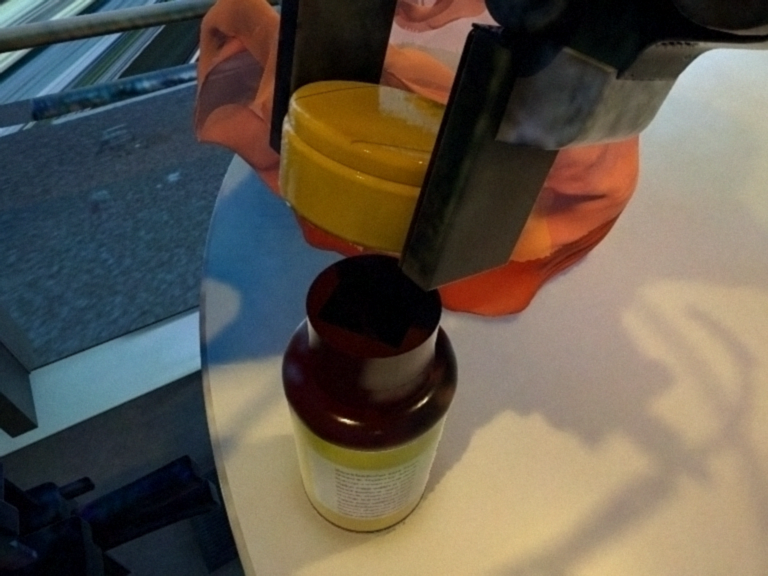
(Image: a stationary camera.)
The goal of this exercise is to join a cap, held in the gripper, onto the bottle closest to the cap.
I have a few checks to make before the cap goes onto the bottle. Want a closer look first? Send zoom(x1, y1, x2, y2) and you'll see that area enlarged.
zoom(180, 60, 560, 440)
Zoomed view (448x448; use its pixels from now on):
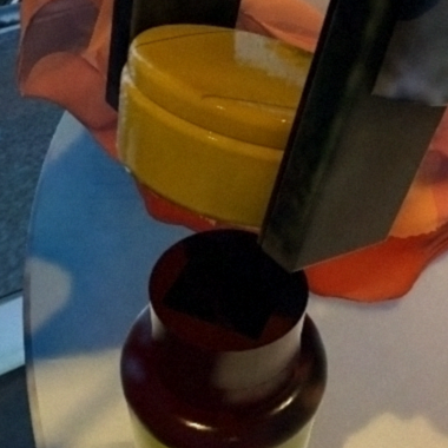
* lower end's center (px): [237, 162]
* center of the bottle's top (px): [229, 284]
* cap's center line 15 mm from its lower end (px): [260, 74]
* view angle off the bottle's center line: 40°
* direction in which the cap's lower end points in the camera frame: [-0.24, 0.79, 0.57]
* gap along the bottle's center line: 30.7 mm
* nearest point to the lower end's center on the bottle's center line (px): [236, 164]
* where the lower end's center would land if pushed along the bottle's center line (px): [230, 282]
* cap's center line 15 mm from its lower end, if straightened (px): [242, 80]
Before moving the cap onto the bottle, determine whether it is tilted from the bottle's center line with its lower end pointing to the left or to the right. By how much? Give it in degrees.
left, 10°
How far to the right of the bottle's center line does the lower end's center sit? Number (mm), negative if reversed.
0.2
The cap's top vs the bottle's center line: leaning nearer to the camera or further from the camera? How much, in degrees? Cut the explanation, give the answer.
further, 12°
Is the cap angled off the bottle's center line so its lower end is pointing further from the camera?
no
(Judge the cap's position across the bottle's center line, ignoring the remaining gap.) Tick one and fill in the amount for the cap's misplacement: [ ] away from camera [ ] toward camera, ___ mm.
Away from camera, 0.6 mm
